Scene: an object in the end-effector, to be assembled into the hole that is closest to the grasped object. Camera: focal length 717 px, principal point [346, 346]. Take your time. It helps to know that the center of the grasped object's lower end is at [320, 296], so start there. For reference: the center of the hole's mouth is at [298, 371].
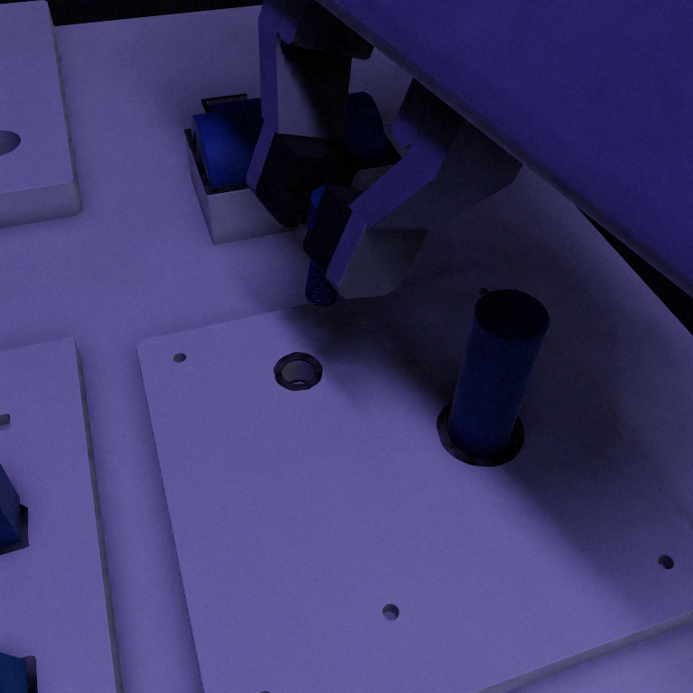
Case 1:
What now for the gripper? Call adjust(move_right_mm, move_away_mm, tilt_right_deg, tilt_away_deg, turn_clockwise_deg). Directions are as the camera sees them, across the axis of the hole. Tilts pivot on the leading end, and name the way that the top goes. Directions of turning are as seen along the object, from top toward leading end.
adjust(-5.8, -3.5, -8, -2, 0)

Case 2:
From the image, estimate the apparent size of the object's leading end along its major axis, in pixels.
33

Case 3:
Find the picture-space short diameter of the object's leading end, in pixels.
22

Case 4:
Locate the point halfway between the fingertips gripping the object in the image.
[314, 245]

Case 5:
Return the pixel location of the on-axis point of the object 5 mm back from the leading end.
[323, 281]

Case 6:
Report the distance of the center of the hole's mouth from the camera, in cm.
19.0 cm

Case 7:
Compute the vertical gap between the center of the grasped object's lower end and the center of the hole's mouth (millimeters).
23.7

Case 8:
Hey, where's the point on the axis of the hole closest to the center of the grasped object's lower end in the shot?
[296, 306]

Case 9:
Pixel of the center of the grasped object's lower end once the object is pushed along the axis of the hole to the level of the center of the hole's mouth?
[320, 361]

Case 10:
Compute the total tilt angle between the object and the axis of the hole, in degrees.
8
